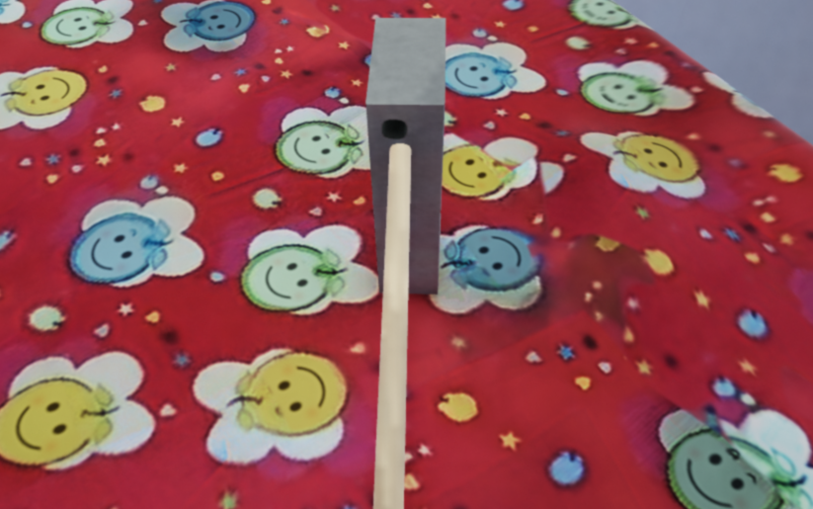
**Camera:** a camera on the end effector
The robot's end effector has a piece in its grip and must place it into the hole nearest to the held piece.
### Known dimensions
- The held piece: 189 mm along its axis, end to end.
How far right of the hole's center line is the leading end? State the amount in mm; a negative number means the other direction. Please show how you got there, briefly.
Leading end at [400, 150], hole at [394, 129]
Gap along the axis ≈ 10.1 mm
Pushed straight in, it lands at [402, 119]
Its miss has a component of 7.4 px right
Scale that way ≈ 4.34 px/mm
Offset = 7.4 / 4.34 = 1.7 mm
So: 1.7
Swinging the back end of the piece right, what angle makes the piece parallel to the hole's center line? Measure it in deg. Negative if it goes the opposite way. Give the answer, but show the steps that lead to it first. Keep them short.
Leading end at [400, 150]
50 mm back along its center line: [394, 342]
If it were straight, that would be at [387, 344]
The difference has a component of 6.2 px right
At about 5.7 px/mm, that's 6.2 / 5.7 = 1.1 mm
Its back end leans asin(1.1 / 50) = 1° that way, so its leading end points left
So: -1
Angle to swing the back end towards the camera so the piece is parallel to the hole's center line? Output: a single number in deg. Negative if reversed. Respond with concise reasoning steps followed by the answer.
If it were straight, the piece would be seen about 43° from end-on
It's seen about 42° from end-on
Its back end leans 43 - 42 = 1° closer to the camera, so its leading end points farther from the camera
So: -1
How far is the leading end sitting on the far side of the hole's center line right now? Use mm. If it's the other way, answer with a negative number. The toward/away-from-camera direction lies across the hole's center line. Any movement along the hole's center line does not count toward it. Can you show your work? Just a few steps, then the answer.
Leading end at [400, 150], hole at [394, 129]
Gap along the axis ≈ 10.1 mm
Pushed straight in, it lands at [402, 119]
Its miss has a component of 10.1 px closer to the camera
Scale that way ≈ 3.35 px/mm
Offset = 10.1 / 3.35 = 3.0 mm
So: -3.0
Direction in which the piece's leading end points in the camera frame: [0.04, -0.77, 0.64]
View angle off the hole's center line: 41°
